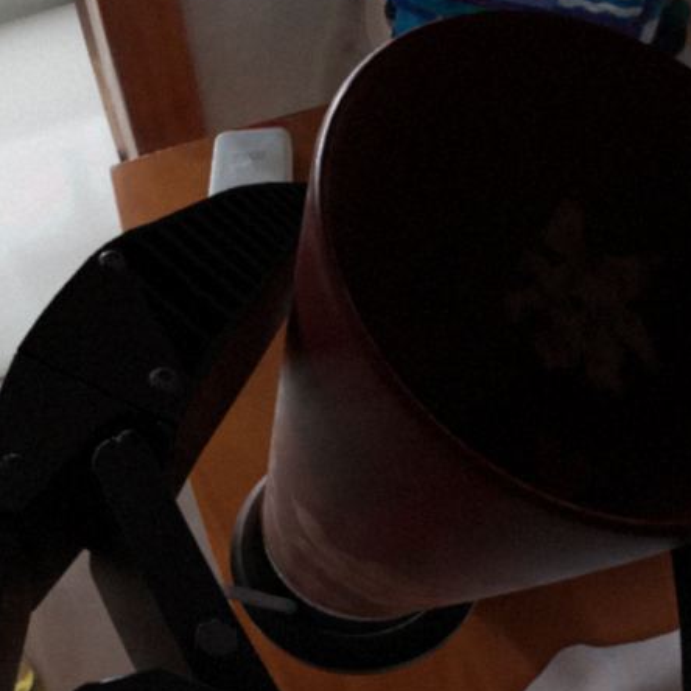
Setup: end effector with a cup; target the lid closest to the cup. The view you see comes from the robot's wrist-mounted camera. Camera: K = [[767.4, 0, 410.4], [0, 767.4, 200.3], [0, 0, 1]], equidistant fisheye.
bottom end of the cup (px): (361, 523)
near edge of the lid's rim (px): (372, 635)
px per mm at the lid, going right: 2.9
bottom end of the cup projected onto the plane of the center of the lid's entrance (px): (364, 546)
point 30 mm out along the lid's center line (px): (348, 503)
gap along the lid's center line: 21 mm
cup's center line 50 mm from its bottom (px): (400, 481)

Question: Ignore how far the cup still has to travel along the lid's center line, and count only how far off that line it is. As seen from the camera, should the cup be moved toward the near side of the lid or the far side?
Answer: far
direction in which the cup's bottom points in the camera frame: [-0.26, 0.59, 0.77]
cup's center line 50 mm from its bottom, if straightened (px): (349, 448)

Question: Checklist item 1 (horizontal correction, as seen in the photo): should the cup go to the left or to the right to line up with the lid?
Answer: Left

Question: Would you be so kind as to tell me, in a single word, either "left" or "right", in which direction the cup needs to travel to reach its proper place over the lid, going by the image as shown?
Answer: left
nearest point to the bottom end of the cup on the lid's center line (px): (351, 515)
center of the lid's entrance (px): (355, 539)

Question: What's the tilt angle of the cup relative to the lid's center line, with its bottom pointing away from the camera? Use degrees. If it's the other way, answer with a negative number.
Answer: 13

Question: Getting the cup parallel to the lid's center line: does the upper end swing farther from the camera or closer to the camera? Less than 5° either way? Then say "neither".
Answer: farther

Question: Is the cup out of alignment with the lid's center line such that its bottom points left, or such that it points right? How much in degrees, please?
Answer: left, 13°

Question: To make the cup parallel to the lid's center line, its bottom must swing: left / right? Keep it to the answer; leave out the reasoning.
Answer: right
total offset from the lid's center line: 4 mm
